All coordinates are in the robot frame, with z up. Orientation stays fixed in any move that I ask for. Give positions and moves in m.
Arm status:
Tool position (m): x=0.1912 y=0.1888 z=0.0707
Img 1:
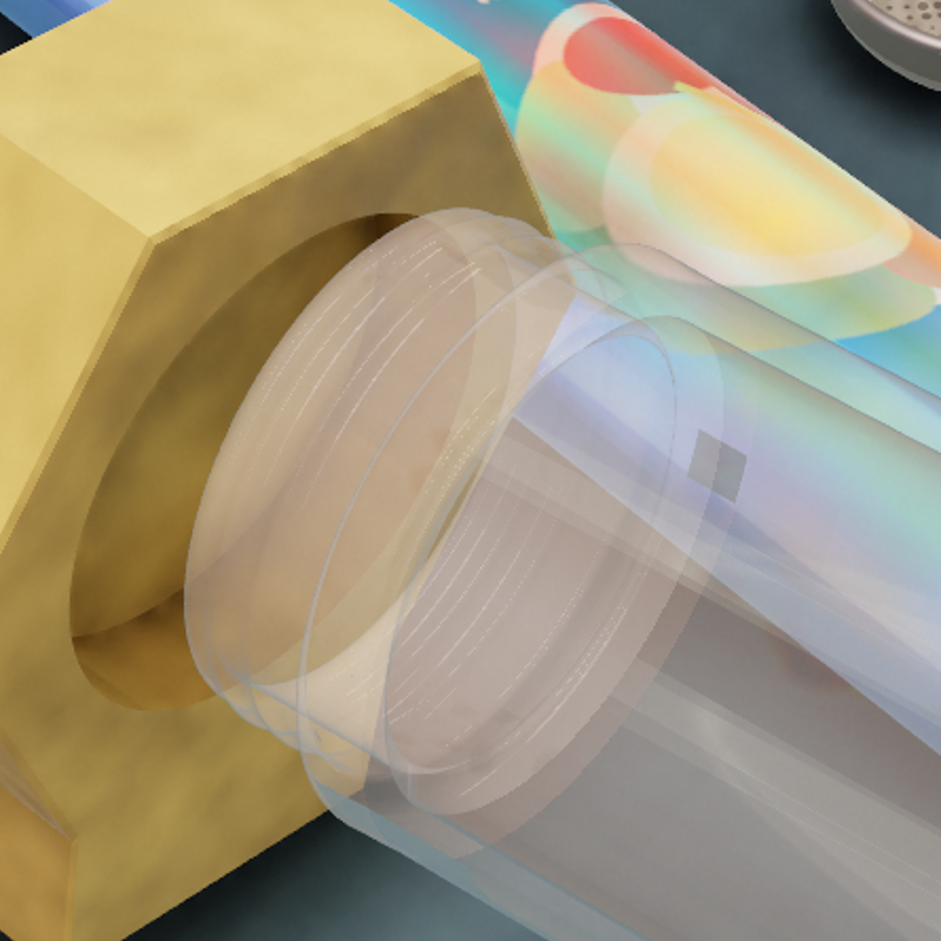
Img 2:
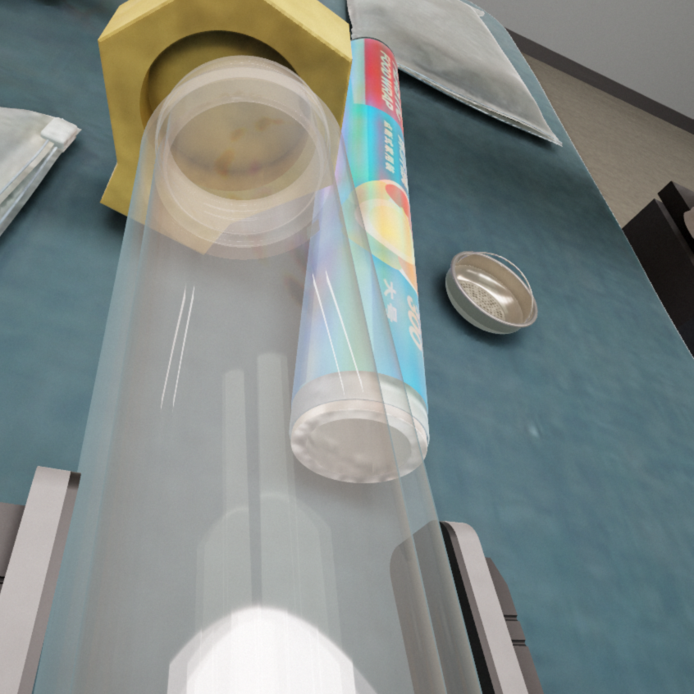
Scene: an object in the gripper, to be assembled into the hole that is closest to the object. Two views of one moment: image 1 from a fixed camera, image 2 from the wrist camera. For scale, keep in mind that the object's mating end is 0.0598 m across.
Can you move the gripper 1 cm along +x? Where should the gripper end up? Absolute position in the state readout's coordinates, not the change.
x=0.2012 y=0.1888 z=0.0707
